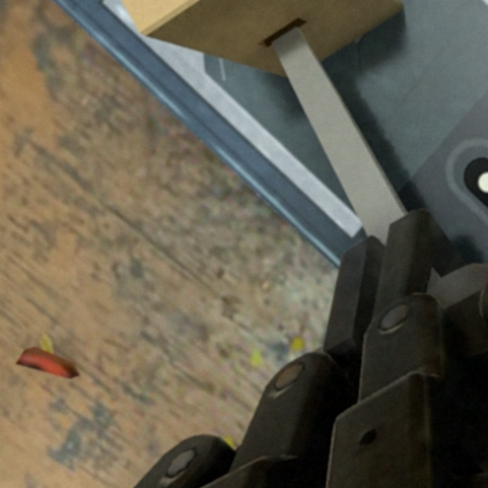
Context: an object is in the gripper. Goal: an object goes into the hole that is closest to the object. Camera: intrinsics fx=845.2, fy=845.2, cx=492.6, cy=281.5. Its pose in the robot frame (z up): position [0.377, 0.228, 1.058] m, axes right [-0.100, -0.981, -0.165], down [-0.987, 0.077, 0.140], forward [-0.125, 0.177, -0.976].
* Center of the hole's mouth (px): [282, 32]
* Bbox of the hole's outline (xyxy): [256, 17, 307, 47]
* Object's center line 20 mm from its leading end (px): [335, 127]
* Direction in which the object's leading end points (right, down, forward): [-0.48, -0.88, 0.05]
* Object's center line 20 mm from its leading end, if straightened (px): [337, 129]
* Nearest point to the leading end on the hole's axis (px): [284, 35]
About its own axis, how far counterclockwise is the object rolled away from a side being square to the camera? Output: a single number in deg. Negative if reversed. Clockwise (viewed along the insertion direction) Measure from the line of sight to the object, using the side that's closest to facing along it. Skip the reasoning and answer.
14
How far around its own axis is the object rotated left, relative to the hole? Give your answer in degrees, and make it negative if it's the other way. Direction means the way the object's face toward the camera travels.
-1
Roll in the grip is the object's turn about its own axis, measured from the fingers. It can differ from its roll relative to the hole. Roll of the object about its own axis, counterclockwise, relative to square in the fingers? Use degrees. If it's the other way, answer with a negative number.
-3
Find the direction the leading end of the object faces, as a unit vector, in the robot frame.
[0.91, 0.41, -0.09]
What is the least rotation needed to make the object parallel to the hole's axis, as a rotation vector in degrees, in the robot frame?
[2, -5, -1]
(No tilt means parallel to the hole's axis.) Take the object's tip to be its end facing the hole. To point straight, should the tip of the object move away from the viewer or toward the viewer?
toward
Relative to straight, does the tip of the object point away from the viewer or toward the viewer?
away
